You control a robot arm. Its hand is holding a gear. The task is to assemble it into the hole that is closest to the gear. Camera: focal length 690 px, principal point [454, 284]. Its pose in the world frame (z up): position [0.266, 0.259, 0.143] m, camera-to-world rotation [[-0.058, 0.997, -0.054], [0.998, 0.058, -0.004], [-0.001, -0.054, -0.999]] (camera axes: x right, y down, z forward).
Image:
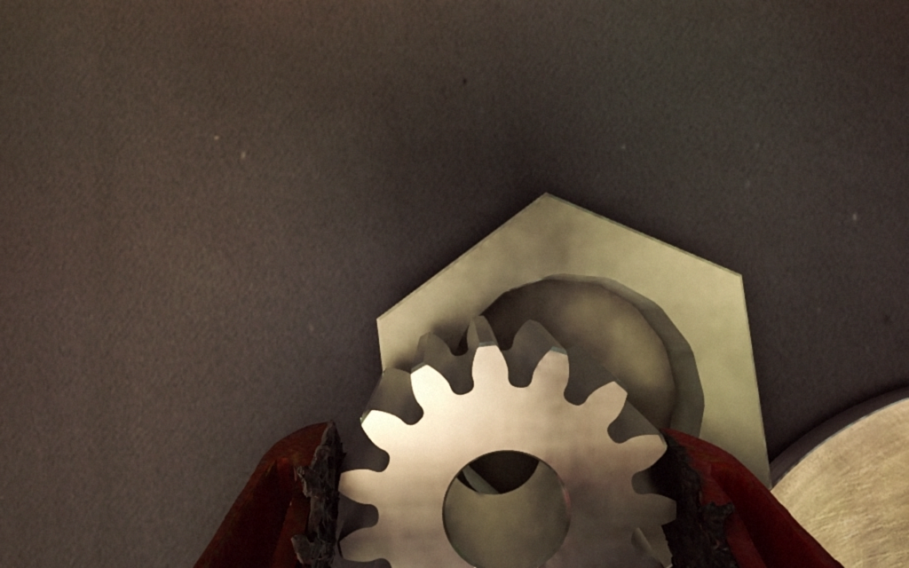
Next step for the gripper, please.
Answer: Swing the gear's rear end 8° up in the image, pivoting on its leading end. Shift the gear 13.7 mm right and 6.3 mm up in the image. Then push it straight in.

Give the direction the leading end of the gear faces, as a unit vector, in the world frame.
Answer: [-0.13, -0.02, -0.99]

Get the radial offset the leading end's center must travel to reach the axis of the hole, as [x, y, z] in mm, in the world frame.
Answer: [-7.1, 13.3, 0.0]

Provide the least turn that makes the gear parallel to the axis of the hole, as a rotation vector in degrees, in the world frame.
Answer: [1, -8, 0]

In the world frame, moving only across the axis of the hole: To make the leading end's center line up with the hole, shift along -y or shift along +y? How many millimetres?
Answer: +y, 13.3 mm

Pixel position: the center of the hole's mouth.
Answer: [573, 403]

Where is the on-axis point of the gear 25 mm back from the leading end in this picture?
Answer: [506, 511]

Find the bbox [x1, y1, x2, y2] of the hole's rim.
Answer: [445, 273, 704, 534]

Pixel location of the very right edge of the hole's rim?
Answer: [704, 403]

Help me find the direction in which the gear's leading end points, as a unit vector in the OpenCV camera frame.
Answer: [-0.01, -0.08, 1.00]

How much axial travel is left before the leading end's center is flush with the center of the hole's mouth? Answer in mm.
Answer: Unclear from nearly end-on: probably 0 to 10 mm. A look from the side would settle it.

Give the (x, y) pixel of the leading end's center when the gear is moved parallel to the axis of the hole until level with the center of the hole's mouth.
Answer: [491, 441]

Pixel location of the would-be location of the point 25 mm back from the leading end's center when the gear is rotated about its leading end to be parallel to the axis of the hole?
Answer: [504, 484]
